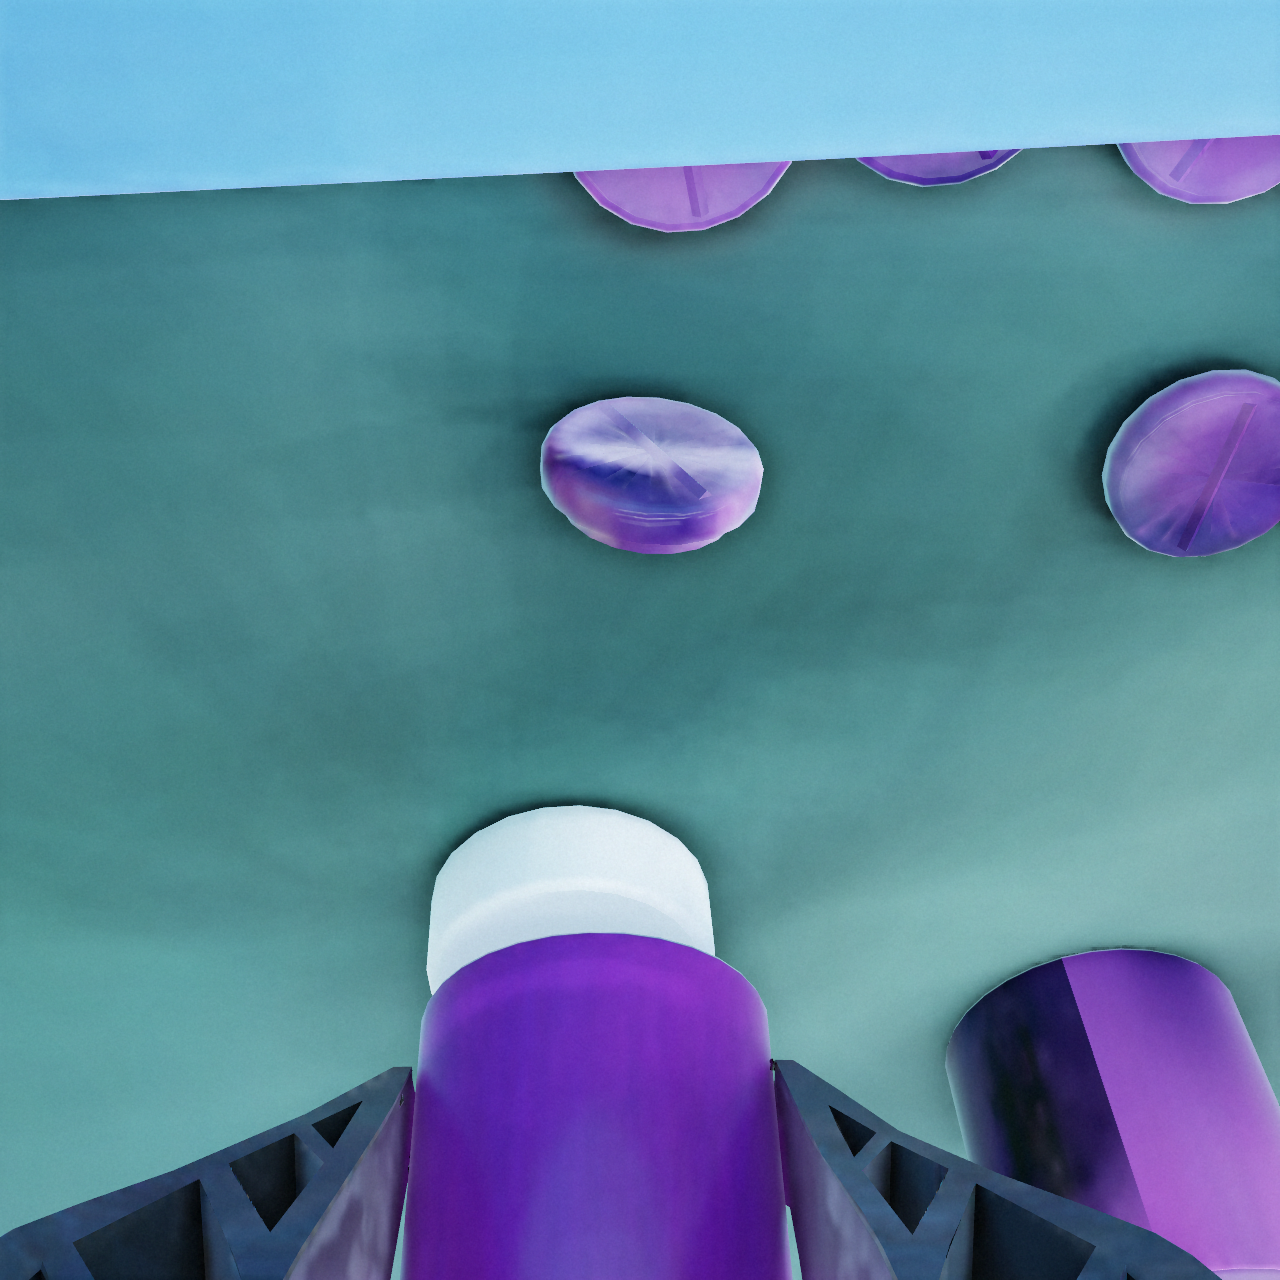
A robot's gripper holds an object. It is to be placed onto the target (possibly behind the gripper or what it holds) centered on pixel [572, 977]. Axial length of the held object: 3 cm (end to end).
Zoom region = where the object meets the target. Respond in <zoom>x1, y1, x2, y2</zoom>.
<zoom>290, 660, 910, 1280</zoom>
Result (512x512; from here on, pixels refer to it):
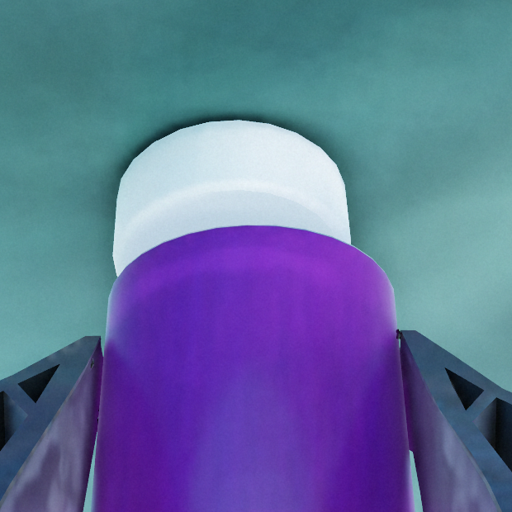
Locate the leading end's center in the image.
[252, 304]
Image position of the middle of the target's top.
[233, 262]
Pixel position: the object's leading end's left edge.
[108, 306]
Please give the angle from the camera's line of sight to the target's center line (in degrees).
51
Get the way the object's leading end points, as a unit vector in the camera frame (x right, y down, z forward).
[-0.03, -0.71, 0.71]
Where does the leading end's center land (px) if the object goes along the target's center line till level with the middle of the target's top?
[251, 281]
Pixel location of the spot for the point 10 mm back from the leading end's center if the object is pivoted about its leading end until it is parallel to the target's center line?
[255, 396]
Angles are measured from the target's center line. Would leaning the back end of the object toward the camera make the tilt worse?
No
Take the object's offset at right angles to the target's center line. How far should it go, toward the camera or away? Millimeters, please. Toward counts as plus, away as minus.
+3.0 mm
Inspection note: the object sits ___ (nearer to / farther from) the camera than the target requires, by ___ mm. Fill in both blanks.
Farther from, 3.0 mm
